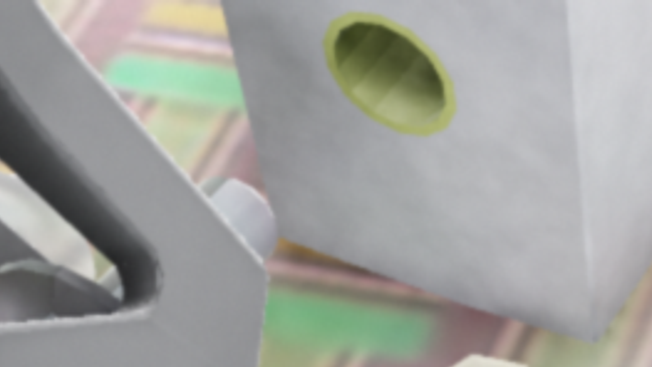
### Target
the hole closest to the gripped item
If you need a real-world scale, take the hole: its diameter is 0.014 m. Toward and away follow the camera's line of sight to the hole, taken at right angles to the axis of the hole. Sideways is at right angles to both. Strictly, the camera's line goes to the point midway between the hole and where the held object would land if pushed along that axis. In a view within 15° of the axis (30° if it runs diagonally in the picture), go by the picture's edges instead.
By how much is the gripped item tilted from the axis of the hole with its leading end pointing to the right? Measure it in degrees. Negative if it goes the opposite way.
+4
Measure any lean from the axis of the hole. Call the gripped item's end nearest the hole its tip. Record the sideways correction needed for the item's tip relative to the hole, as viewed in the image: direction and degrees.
Left, 4°
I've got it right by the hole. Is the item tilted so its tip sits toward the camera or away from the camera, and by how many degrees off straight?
Tip away from the camera, 6°
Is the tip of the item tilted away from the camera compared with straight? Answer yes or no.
yes
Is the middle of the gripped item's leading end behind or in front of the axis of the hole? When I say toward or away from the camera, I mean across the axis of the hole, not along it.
behind
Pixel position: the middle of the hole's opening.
[389, 75]
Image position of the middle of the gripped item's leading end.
[243, 211]
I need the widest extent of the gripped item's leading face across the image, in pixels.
100 px
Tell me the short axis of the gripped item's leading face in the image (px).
59 px
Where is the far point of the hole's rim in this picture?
[364, 104]
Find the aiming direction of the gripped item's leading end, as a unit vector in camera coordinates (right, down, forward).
[0.51, -0.63, 0.59]
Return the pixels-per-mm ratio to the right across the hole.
9.5
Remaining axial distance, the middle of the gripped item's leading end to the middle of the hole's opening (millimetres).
21.2 mm
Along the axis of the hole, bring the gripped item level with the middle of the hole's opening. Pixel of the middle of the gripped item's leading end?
[350, 85]
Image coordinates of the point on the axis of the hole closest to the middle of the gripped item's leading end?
[281, 204]
